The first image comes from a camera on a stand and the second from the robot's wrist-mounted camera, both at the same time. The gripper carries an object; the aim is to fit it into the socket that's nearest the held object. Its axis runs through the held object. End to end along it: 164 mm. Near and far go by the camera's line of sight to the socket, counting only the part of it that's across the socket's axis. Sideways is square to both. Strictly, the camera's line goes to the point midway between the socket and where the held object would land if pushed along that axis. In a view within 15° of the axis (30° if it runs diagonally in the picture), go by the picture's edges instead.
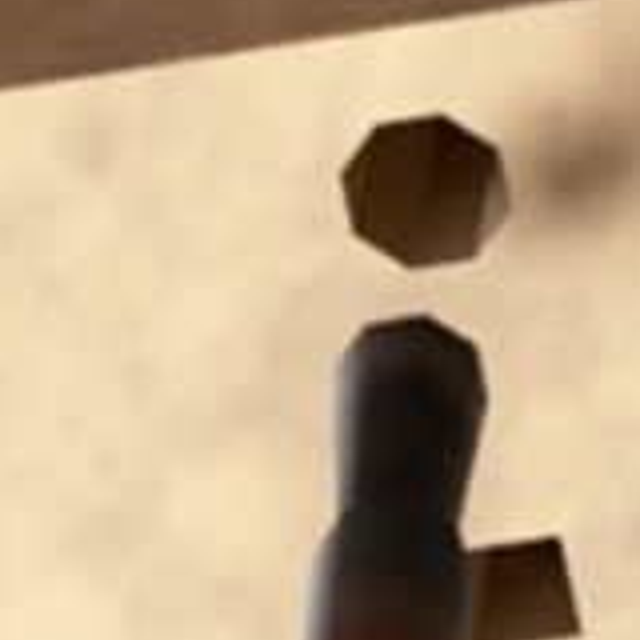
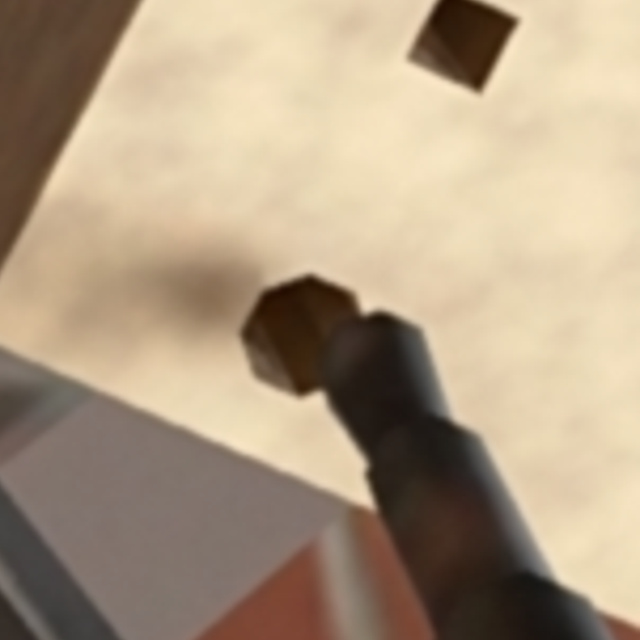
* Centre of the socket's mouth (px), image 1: x=425, y=191
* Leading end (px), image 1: x=411, y=374
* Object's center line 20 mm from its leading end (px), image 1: x=392, y=571
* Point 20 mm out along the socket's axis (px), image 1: x=391, y=382
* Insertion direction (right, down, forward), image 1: [0.11, -0.42, 0.90]
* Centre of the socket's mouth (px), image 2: x=305, y=336
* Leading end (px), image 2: x=372, y=361
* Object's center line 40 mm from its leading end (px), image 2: x=493, y=606
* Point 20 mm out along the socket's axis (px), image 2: x=365, y=450
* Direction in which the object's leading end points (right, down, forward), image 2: [-0.15, -0.23, 0.96]
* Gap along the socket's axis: 12.6 mm
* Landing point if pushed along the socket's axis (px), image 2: x=333, y=292
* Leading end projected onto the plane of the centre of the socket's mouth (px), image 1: x=433, y=255
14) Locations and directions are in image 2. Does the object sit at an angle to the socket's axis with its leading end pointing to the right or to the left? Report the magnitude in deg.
Right, 1 degree
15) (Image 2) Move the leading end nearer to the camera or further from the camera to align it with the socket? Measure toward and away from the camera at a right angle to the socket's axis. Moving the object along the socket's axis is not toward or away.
Further
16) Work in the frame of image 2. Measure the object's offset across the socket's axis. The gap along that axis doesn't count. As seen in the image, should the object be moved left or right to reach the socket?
Left
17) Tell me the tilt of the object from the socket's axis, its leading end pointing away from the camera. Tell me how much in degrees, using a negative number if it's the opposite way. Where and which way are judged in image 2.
2
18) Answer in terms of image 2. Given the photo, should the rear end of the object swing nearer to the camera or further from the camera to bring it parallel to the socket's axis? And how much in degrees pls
Further, 2 degrees
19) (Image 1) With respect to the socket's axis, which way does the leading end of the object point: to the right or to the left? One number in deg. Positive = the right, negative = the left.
-2
